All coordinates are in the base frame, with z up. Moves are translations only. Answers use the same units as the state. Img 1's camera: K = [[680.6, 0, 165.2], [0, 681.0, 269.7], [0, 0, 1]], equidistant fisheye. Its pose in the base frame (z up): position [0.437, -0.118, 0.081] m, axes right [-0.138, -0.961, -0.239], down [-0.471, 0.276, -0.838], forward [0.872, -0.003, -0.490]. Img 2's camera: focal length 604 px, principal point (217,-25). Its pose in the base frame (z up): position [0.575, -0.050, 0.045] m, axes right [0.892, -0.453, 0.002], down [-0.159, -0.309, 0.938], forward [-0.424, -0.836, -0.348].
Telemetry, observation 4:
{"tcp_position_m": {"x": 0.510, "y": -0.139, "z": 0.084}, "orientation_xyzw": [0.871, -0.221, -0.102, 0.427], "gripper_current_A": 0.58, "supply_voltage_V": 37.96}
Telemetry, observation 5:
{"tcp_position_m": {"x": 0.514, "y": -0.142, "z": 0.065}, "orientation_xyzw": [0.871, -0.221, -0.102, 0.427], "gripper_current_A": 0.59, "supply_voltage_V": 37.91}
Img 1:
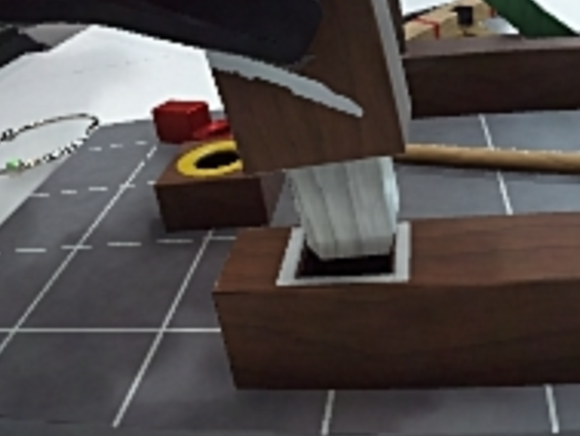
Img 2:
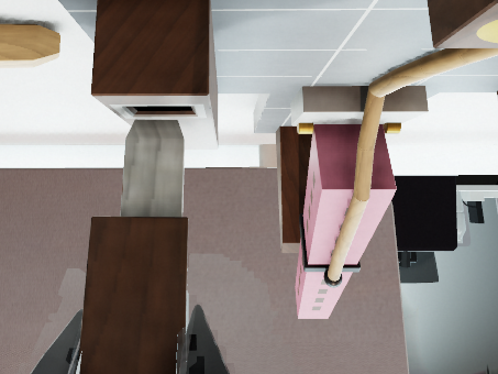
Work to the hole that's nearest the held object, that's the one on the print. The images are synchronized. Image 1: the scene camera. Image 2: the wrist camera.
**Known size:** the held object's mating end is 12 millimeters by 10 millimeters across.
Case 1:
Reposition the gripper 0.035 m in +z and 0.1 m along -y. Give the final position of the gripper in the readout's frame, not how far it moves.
{"x": 0.514, "y": -0.242, "z": 0.100}

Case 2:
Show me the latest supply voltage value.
37.91 V
